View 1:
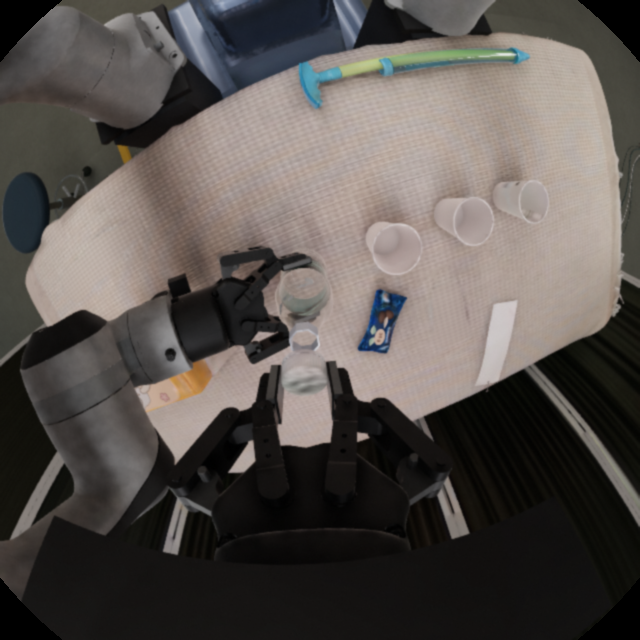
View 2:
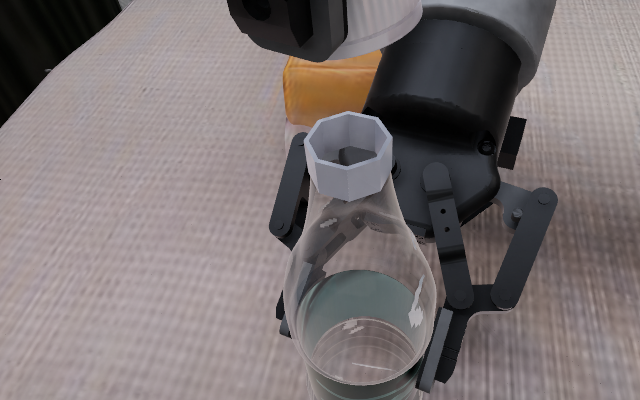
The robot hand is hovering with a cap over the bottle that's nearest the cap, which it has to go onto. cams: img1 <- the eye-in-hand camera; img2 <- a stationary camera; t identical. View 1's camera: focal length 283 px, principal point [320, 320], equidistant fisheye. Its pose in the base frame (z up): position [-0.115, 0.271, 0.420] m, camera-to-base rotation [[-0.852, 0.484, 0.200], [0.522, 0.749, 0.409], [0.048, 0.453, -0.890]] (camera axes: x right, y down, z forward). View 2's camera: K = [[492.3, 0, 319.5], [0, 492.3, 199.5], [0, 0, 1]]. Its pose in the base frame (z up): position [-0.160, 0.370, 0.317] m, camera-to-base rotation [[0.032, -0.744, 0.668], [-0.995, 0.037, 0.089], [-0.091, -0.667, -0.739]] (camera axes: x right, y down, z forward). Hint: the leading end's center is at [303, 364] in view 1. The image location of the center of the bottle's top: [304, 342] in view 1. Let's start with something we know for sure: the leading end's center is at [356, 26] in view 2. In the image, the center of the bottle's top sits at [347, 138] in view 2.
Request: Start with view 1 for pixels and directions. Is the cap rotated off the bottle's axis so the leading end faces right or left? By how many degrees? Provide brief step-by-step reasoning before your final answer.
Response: Leading end at [303, 364]
10 mm back along its center line: [304, 375]
If it were straight, that would be at [303, 373]
The difference has a component of 0.4 px right
At about 1.47 px/mm, that's 0.4 / 1.47 = 0.3 mm
Its back end leans asin(0.3 / 10) = 2° that way, so its leading end points left
Answer: left, 2 degrees
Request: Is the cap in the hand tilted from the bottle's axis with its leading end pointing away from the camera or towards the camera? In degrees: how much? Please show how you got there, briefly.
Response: If it were straight, the cap would be seen about 36° from end-on
It's seen about 48° from end-on
Its back end leans 48 - 36 = 12° away from the camera, so its leading end points towards the camera
Answer: towards, 12 degrees
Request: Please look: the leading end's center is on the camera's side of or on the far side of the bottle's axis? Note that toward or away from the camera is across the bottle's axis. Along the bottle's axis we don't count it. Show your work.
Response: View 1: leading end at [303, 364], bottle at [304, 342]
View 2: leading end at [356, 26], bottle at [347, 138]
Let g be the gap along the axis, d the offset away from view 1's camera, and s the offset to the right in view 1
s ≈ -0.5 mm
In view 1 it looks 15.6 mm out along the axis: 0.52 g + 0.85 d = 15.6
In view 2 it looks 26.4 mm out along the axis: 0.76 g + 0.38 d - 0.54 s = 26.4
Solving: g = 36.3 mm, d = -3.9 mm
Answer: camera's side
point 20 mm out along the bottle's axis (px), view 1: [304, 356]
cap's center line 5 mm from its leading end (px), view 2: [351, 5]
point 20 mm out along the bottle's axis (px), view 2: [344, 81]
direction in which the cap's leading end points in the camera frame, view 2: [0.28, 0.71, 0.65]
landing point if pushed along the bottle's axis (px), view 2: [360, 142]
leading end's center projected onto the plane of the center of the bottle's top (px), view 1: [303, 338]
